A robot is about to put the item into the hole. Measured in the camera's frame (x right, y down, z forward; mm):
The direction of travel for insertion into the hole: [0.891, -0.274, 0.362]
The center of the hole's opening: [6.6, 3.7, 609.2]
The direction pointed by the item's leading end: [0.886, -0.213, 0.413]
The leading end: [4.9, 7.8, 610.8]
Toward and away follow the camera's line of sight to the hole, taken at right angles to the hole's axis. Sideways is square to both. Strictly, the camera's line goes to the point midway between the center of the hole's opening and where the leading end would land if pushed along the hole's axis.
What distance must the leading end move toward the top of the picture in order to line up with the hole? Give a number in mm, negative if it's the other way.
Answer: 3
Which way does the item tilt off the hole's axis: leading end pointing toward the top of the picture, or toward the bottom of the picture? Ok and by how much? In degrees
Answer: Down, 3.3°
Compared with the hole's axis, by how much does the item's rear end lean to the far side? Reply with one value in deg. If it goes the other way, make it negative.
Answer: -3.2
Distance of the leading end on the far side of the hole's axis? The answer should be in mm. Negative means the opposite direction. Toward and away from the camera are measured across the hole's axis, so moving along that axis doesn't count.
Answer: 3
